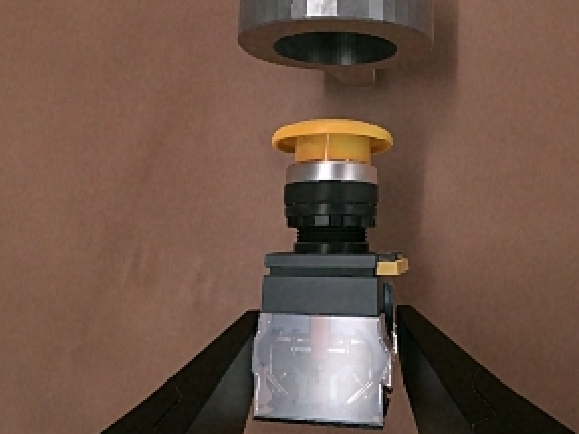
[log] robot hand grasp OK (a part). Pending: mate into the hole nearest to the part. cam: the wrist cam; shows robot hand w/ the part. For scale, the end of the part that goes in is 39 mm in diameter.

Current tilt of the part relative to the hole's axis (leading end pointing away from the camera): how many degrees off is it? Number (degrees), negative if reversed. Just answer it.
+10

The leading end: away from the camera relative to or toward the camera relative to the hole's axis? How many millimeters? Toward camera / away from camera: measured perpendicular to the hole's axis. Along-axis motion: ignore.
Unclear from this view: somewhere between 9.0 mm toward and 3.0 mm away. A closer look or another angle would help.
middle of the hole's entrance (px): (335, 50)
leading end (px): (333, 129)
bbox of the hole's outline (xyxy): [273, 31, 397, 64]
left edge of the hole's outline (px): (273, 48)
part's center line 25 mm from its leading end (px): (332, 206)
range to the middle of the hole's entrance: 14.4 cm
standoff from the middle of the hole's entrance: 26.8 mm
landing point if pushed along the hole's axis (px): (334, 50)
